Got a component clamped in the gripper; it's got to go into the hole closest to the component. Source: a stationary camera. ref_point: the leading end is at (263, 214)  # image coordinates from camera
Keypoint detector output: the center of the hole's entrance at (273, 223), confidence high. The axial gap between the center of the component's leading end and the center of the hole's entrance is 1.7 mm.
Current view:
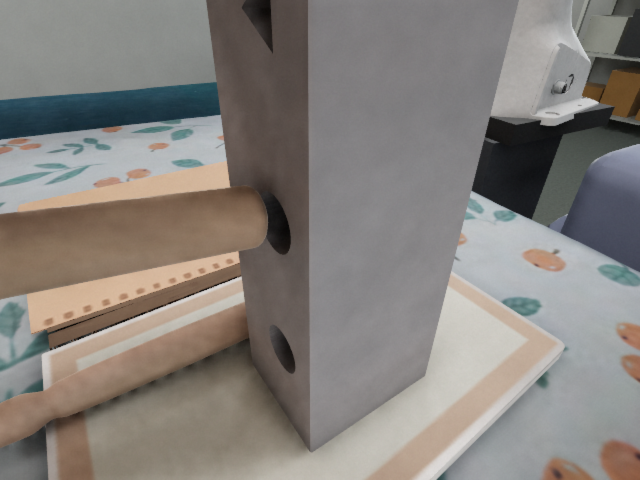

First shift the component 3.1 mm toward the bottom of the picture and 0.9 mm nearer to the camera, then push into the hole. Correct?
Not yet. Swing the component's rear end 7° toward the bottom of the picture, pivoting on its leading end. Then make that move, and guide it straight in.
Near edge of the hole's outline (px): (287, 219)
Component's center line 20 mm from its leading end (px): (186, 226)
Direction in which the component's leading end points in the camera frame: [0.86, -0.18, 0.48]
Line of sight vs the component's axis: 69°
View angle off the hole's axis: 67°
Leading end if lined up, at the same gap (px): (268, 225)
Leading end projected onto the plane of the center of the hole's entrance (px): (269, 212)
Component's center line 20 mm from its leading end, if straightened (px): (189, 236)
